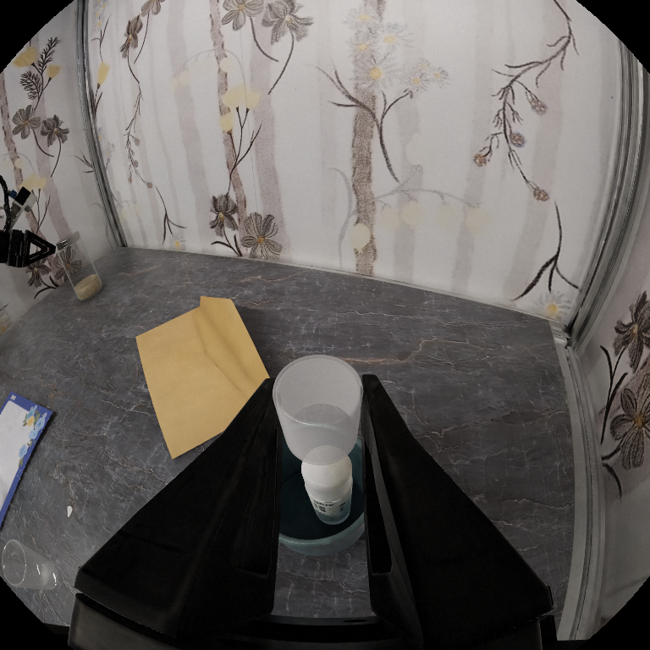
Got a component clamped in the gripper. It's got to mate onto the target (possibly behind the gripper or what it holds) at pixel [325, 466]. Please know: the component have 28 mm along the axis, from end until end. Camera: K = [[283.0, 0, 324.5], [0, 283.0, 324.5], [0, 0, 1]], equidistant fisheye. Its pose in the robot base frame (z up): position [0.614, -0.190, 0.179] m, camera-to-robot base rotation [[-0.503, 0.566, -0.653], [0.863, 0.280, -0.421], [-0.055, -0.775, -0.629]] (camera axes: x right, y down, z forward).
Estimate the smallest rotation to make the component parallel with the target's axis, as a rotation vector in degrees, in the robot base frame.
[3, -1, 0]
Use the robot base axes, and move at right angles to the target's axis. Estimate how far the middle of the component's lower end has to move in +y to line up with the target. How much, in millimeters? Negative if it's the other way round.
0.0
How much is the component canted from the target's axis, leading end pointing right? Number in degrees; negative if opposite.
-1
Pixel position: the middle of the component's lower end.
[321, 432]
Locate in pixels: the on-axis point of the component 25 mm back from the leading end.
[317, 392]
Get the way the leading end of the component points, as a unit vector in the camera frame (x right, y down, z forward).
[0.03, 0.75, 0.66]
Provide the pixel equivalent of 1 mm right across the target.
2.3
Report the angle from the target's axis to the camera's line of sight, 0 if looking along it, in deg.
22 degrees
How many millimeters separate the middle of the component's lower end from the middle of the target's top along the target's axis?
31.9 mm
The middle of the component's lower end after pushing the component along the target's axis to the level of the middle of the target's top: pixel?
[325, 465]
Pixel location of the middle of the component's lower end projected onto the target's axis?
[320, 433]
